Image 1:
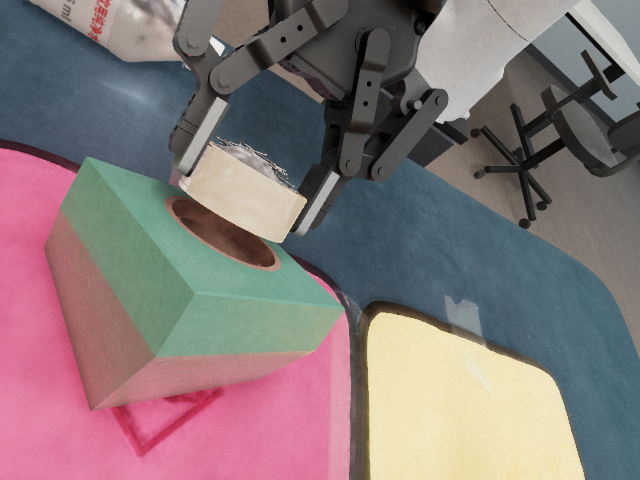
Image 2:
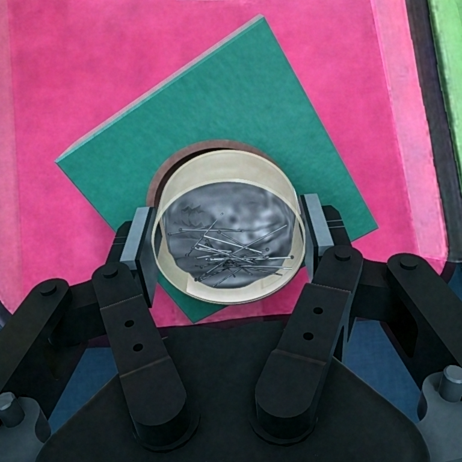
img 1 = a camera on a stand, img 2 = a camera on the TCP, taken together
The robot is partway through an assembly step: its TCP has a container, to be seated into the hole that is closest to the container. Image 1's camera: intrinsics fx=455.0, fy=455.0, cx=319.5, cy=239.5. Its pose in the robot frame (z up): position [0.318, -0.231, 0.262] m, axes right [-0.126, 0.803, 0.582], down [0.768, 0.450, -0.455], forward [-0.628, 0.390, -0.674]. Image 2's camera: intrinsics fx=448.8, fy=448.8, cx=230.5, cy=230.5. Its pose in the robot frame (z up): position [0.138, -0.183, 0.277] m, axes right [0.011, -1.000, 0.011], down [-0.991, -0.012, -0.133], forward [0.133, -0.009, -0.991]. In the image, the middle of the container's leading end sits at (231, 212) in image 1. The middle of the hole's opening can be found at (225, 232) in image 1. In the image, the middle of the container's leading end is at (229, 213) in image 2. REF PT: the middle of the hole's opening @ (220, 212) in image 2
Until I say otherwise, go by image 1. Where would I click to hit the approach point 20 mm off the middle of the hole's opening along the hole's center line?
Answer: (245, 200)
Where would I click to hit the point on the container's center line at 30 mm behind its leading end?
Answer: (262, 160)
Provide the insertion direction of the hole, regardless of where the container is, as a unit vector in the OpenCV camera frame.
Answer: [-0.55, 0.82, 0.19]
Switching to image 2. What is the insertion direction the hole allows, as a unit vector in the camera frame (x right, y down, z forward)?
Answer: [0.00, -0.46, 0.89]
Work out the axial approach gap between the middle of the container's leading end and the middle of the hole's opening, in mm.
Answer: 12.1 mm
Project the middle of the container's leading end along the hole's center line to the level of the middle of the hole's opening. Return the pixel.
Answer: (229, 201)
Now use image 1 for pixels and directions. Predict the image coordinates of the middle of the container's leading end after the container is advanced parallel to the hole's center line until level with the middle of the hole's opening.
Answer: (219, 232)
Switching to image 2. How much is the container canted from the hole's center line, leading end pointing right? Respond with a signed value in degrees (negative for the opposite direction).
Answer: 0
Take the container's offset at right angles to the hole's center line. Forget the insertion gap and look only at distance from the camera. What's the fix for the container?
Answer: Move it away from the camera.
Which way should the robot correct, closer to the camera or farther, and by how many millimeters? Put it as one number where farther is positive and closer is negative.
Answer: +5.3 mm
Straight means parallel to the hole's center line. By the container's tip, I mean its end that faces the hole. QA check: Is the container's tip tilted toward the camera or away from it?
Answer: The tip is tilted 6° toward the camera.
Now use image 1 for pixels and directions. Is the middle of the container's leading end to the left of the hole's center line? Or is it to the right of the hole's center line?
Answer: left
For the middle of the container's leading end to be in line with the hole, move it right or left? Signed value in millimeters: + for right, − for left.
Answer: 2.5
